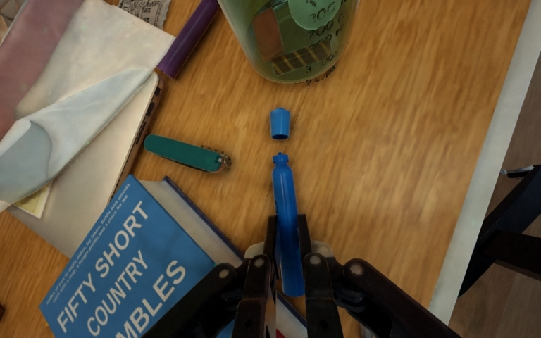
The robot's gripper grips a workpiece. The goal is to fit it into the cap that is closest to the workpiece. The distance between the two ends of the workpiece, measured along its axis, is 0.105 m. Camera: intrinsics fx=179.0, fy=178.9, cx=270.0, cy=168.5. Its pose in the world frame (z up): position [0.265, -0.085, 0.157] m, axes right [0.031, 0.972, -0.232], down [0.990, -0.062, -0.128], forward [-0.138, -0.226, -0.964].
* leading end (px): (279, 151)
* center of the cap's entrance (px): (280, 137)
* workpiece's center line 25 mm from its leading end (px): (283, 182)
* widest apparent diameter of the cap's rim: 16 px
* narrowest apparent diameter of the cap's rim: 5 px
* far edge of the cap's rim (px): (279, 139)
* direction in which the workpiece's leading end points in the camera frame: [-0.11, -0.99, 0.11]
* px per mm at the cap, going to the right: 1.2
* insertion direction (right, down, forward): [0.01, -0.99, 0.13]
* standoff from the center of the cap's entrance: 15 mm
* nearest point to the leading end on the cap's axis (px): (279, 154)
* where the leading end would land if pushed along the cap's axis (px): (279, 134)
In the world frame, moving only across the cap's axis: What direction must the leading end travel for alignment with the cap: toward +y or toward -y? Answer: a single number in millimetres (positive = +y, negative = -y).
-1
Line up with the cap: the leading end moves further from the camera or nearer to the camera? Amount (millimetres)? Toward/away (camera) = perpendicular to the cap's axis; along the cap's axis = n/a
Unclear from this view: somewhere between 2 mm nearer and 10 mm further. I'd look again from closer, or from another side.
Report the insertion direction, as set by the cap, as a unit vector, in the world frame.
[-1.00, 0.04, 0.00]
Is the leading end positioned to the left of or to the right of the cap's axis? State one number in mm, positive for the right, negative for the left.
0
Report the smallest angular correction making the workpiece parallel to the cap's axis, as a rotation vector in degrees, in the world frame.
[0, -2, -6]
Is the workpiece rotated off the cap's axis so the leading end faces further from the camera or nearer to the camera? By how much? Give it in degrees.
nearer, 1°
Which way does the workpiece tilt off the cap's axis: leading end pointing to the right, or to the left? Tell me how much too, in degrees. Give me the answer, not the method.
left, 7°
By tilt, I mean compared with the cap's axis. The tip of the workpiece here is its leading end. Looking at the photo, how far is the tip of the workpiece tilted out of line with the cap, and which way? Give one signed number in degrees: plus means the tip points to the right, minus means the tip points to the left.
-7°
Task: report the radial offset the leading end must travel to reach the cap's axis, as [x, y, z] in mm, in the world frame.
[0.0, -1.3, -7.6]
